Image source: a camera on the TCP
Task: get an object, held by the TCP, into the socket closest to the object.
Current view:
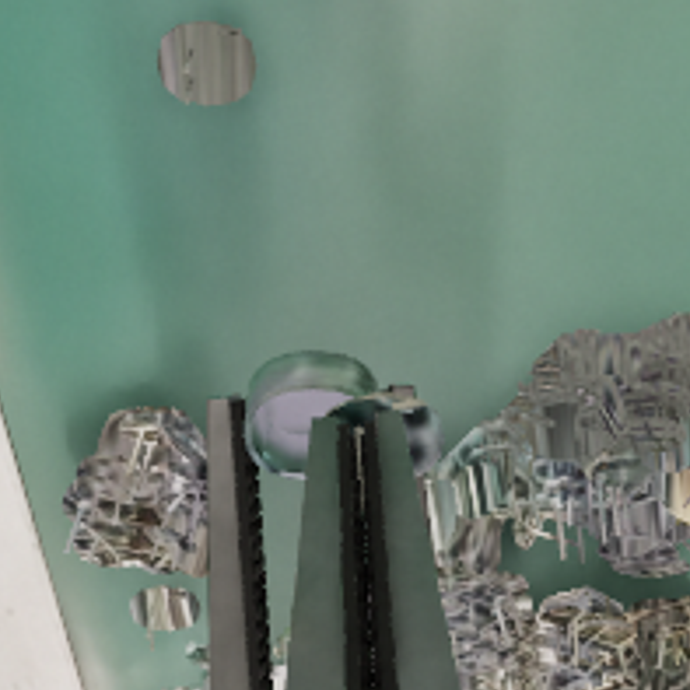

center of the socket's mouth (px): (312, 433)
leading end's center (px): (379, 438)
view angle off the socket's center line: 36°
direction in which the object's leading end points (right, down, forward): [-0.02, -0.57, 0.82]
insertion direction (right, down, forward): [-0.03, -0.58, 0.81]
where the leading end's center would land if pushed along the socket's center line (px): (377, 417)

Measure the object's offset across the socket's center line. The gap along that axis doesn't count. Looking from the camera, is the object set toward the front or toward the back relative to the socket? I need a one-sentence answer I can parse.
It is set toward the front.

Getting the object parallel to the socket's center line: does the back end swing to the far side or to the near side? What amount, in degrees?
1° to the far side
